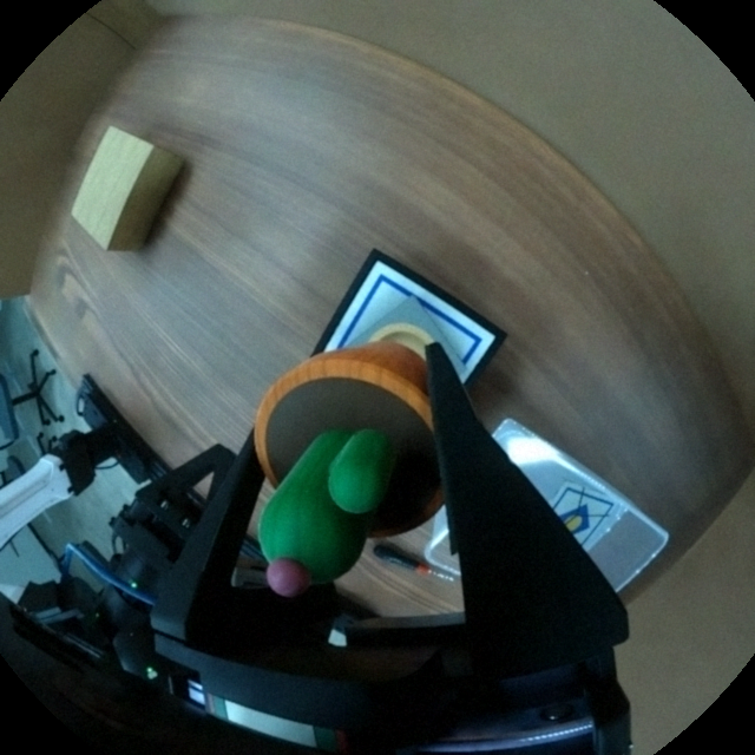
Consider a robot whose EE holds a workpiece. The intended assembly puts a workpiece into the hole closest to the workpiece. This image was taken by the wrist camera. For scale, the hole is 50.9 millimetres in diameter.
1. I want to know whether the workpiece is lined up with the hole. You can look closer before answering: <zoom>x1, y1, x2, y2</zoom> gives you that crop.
<zoom>150, 220, 610, 680</zoom>
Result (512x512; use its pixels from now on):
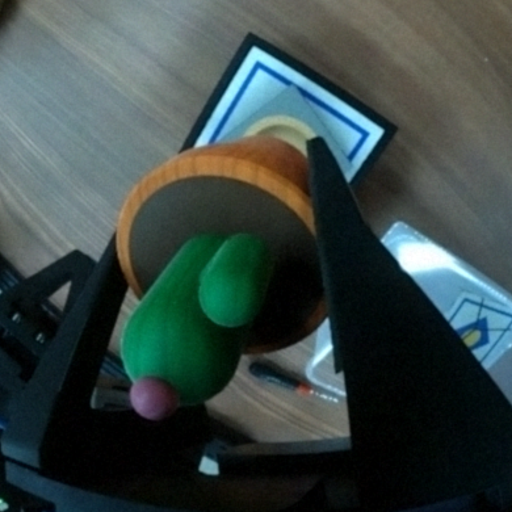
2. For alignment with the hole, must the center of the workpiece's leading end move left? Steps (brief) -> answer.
Leading end at [261, 191], hole at [279, 159]
Gap along the axis ≈ 127.3 mm
Pushed straight in, it lands at [284, 141]
Its miss has a component of 4.2 px right
Scale that way ≈ 1.37 px/mm
Offset = 4.2 / 1.37 = 3.1 mm
Answer: yes
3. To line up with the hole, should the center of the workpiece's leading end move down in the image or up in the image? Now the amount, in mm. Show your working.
Leading end at [261, 191], hole at [279, 159]
Gap along the axis ≈ 127.3 mm
Pushed straight in, it lands at [284, 141]
Its miss has a component of 18.1 px up in the image
Scale that way ≈ 1.35 px/mm
Offset = 18.1 / 1.35 = 13.4 mm
Answer: down, 13.4 mm
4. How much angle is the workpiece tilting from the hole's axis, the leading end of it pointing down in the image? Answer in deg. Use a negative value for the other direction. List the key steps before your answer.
Leading end at [261, 191]
50 mm back along its center line: [226, 260]
If it were straight, that would be at [235, 249]
The difference has a component of 12.6 px down in the image
At about 3.51 px/mm, that's 12.6 / 3.51 = 3.6 mm
Its tail end leans asin(3.6 / 50) = 4° that way, so its leading end points up in the image
Answer: -4
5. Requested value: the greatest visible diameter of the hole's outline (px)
69 px
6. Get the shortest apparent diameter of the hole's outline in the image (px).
67 px
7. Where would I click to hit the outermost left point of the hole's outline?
[245, 157]
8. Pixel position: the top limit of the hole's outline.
[280, 124]
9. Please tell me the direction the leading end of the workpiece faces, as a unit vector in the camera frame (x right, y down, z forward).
[0.20, -0.31, 0.93]
